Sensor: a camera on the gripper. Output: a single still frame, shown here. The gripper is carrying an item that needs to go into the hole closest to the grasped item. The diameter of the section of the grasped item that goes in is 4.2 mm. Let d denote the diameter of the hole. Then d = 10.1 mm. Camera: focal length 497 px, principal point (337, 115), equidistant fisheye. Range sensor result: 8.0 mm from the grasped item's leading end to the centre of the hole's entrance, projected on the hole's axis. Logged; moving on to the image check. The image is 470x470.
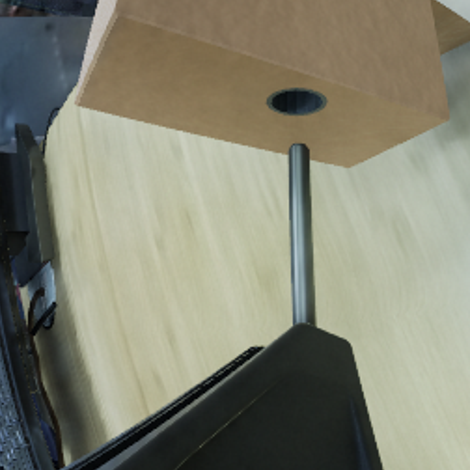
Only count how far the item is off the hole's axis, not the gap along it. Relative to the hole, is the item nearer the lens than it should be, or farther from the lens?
Farther
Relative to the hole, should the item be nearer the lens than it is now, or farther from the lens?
Nearer
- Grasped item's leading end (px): (298, 146)
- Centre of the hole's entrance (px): (296, 102)
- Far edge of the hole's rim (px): (296, 113)
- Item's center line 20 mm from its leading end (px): (301, 245)
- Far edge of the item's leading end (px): (298, 150)
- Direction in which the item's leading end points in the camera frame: [-0.05, -0.90, 0.44]
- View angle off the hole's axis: 63.0°
